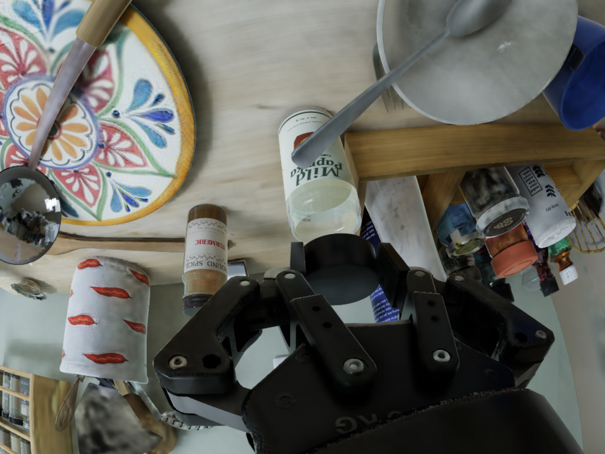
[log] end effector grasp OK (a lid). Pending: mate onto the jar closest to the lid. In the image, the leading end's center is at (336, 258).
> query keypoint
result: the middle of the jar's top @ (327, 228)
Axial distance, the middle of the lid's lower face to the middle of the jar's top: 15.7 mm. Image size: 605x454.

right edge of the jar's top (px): (362, 221)
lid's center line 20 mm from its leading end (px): (339, 286)
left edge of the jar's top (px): (292, 235)
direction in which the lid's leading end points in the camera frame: [-0.02, -0.74, 0.67]
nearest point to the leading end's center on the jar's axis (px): (331, 251)
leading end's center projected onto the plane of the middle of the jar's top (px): (332, 236)

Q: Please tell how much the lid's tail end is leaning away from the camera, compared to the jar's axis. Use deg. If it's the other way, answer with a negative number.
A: -11

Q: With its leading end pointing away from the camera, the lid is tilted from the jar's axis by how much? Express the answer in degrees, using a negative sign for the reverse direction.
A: 11

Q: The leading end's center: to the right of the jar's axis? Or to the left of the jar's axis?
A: right

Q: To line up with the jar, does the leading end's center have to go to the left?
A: yes

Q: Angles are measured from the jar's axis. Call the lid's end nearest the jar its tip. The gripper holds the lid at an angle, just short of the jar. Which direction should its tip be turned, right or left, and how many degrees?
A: Left, 4 degrees

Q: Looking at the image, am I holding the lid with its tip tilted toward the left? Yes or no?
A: No

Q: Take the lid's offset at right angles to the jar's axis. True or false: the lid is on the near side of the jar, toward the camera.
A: False

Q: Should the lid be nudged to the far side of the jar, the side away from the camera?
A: No
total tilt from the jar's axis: 12°
